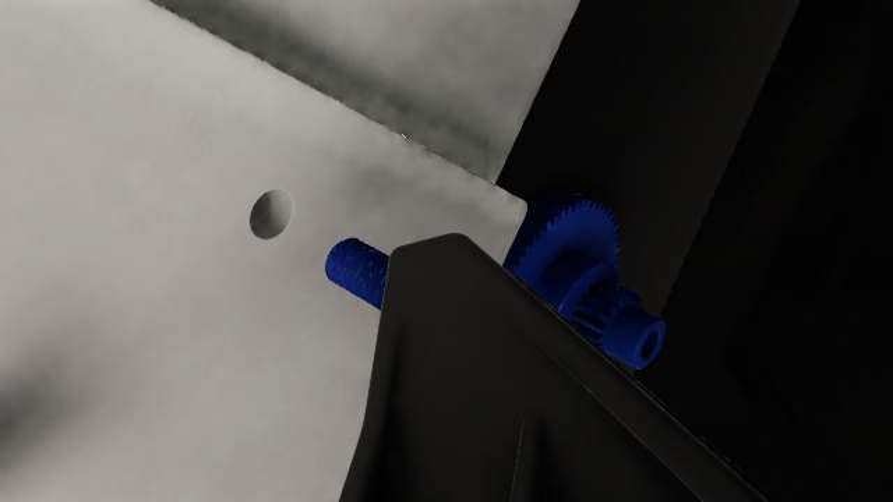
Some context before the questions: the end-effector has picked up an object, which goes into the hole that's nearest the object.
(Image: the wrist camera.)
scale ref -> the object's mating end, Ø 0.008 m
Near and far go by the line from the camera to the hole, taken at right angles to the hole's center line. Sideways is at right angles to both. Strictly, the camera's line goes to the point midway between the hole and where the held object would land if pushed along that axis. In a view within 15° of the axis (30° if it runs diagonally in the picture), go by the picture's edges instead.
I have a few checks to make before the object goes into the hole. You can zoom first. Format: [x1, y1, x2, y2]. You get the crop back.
[200, 150, 400, 350]
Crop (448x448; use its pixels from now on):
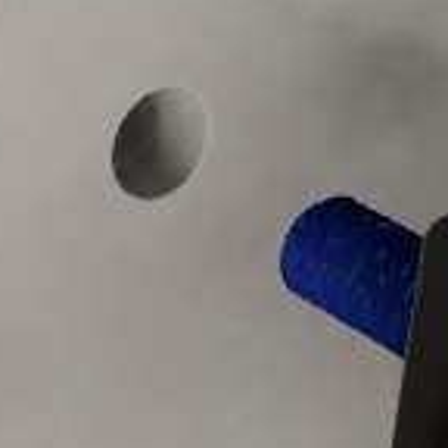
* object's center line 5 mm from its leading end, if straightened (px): (367, 271)

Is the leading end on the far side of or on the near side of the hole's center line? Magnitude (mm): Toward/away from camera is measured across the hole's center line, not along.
1.8 mm to the far side
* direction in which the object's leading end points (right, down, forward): [-0.72, -0.37, 0.58]
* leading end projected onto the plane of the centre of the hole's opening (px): (172, 159)
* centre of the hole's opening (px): (162, 143)
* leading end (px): (320, 244)
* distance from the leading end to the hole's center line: 1.9 mm
